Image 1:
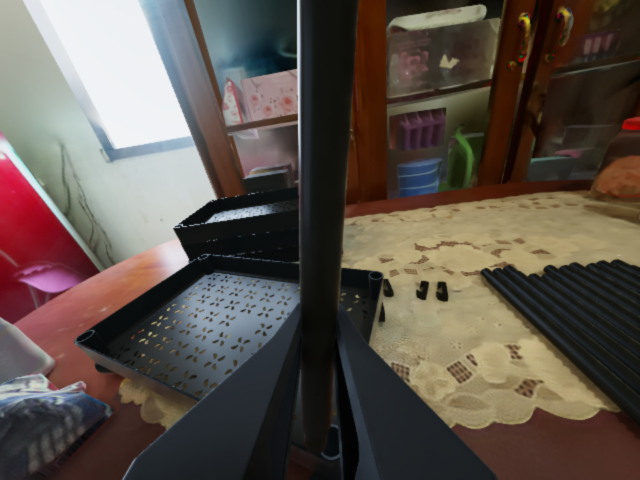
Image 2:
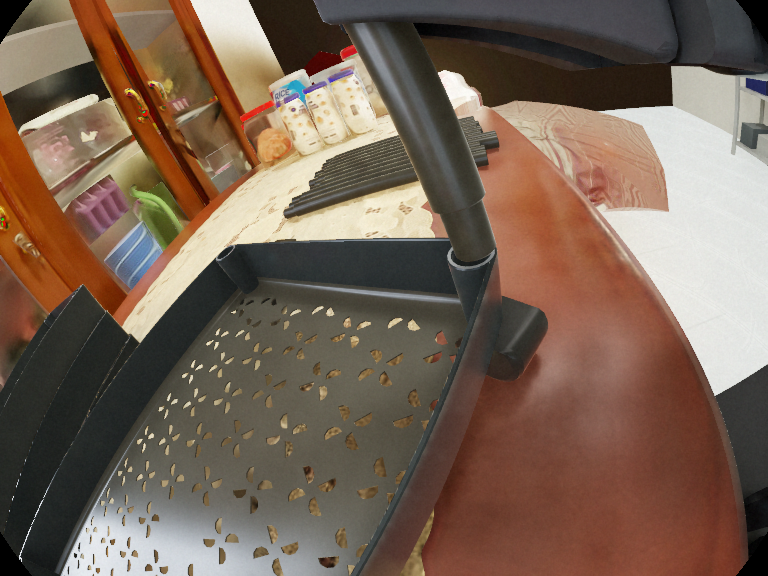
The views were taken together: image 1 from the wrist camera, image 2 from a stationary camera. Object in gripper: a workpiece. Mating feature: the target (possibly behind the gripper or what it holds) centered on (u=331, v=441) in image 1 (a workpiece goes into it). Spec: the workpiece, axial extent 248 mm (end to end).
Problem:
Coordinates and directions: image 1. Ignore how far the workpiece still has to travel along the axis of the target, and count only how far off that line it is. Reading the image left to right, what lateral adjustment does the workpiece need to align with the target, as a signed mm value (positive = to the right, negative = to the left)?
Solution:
+8.8 mm

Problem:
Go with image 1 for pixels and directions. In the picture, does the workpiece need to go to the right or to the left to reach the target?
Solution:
It needs to go to the right.

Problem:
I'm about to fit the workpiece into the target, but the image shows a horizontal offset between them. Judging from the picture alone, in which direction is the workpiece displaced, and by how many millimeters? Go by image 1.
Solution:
Left, 8.8 mm.

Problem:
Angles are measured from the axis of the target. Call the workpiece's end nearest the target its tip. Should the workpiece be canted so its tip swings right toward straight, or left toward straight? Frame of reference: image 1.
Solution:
Right

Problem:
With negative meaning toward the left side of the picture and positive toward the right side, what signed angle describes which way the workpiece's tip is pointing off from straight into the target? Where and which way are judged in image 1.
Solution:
-11.0°

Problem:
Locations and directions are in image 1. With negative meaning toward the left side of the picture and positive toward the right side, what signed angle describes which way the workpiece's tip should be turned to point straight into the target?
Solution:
+11.0°

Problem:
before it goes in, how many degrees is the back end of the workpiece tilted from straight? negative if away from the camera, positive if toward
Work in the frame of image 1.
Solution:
-2.6°

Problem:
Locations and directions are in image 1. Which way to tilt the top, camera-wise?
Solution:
Toward the camera.
